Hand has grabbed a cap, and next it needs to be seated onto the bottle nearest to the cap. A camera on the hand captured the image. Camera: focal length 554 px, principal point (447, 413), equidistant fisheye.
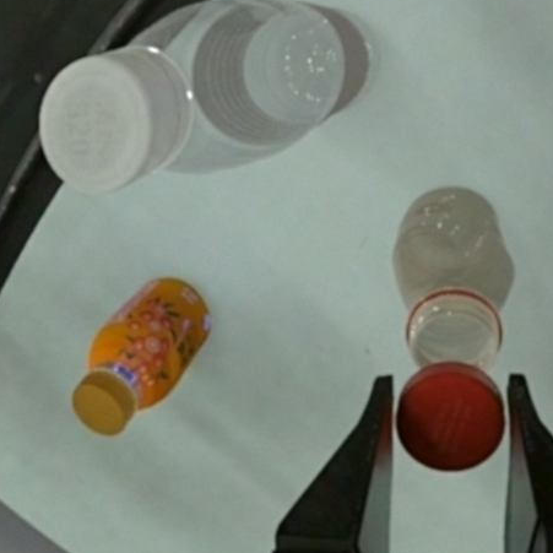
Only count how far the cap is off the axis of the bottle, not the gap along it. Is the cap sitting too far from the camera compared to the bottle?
Yes
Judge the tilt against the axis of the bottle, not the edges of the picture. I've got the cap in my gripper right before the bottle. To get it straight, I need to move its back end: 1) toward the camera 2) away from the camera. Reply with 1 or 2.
2
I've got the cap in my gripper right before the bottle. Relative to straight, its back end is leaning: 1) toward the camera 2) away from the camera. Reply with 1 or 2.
1
